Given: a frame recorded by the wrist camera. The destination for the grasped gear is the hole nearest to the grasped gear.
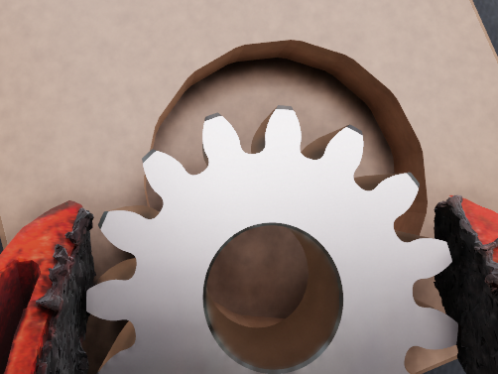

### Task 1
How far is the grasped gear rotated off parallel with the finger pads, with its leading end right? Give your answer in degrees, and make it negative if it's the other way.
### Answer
-0.1
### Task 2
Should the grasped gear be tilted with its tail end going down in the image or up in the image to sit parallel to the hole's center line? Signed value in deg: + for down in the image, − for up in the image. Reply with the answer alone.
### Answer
-0.9
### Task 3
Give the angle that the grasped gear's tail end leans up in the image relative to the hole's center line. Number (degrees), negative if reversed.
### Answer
-0.9
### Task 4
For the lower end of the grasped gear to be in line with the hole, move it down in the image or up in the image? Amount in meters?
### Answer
up, 0.0130 m
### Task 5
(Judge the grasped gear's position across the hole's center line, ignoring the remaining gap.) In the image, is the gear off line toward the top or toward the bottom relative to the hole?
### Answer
Toward the bottom
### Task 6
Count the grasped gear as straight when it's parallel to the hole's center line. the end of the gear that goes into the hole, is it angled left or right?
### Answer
right
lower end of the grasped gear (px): (256, 271)
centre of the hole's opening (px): (287, 179)
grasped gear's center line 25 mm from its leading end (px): (273, 296)
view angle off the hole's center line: 9.9 degrees
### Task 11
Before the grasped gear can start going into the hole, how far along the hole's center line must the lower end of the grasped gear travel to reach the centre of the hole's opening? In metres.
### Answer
Can't tell exactly when looking along the axis: probably 0.0000 to 0.0120 m. A look from the side would help.
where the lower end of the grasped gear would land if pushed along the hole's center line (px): (253, 269)
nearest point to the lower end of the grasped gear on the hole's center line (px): (291, 178)
